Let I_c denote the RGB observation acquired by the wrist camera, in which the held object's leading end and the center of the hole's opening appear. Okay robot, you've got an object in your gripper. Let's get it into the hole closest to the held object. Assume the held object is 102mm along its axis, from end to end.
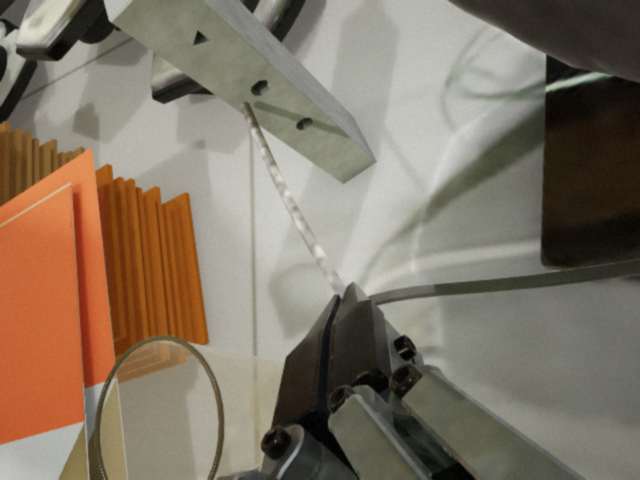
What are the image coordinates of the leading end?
(244, 105)
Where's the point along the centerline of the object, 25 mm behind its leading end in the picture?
(269, 150)
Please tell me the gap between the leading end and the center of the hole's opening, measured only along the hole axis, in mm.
3 mm
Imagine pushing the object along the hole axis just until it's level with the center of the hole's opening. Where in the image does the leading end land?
(242, 99)
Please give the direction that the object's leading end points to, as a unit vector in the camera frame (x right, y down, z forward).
[-0.43, -0.79, 0.44]
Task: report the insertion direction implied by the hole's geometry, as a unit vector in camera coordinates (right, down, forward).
[-0.36, -0.84, 0.41]
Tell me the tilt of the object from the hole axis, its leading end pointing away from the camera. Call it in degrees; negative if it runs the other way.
2.3
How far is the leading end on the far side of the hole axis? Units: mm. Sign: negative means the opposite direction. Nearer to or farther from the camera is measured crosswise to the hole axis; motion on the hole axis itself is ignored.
2
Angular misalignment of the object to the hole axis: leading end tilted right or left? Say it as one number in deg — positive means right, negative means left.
-5.1
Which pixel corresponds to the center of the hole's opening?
(260, 88)
